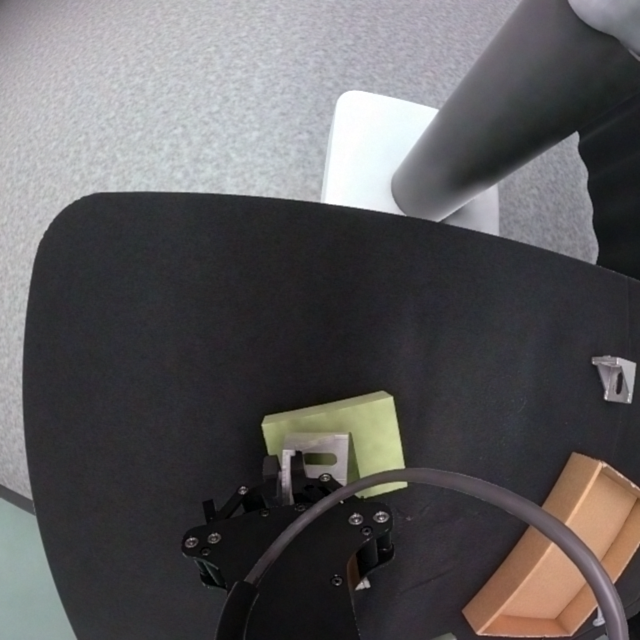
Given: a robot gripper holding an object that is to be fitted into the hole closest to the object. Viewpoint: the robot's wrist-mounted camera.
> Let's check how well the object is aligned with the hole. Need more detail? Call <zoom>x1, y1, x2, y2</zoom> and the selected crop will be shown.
<zoom>220, 350, 380, 510</zoom>
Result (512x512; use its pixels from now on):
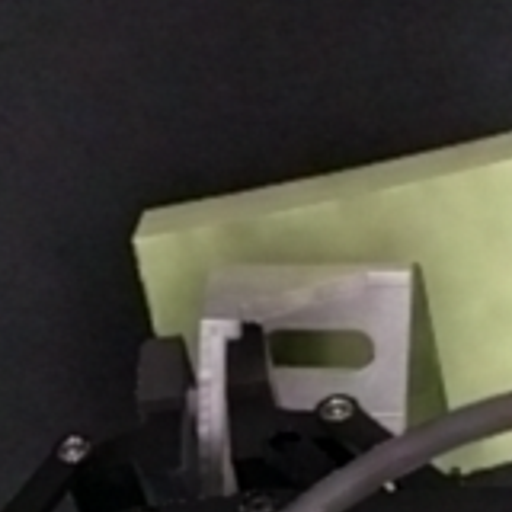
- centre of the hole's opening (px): (333, 364)
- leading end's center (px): (304, 341)
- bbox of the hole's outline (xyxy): [209, 261, 451, 460]
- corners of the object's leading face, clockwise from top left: (215, 320), (394, 322), (393, 359), (214, 357)
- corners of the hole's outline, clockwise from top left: (209, 305), (420, 261), (451, 417), (249, 460)
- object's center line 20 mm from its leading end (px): (309, 375)
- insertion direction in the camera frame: [-0.06, 0.06, 1.00]
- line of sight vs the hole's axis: 22°
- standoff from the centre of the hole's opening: 2.5 mm
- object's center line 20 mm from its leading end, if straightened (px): (310, 378)
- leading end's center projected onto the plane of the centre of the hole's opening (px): (304, 336)
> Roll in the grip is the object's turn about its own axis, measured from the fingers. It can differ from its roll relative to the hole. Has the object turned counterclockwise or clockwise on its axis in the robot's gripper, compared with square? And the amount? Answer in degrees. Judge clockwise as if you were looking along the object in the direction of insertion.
12° clockwise
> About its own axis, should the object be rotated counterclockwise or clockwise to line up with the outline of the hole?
counterclockwise
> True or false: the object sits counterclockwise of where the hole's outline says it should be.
False.
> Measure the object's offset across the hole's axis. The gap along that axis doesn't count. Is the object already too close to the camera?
Yes
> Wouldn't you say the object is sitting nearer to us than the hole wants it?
Yes
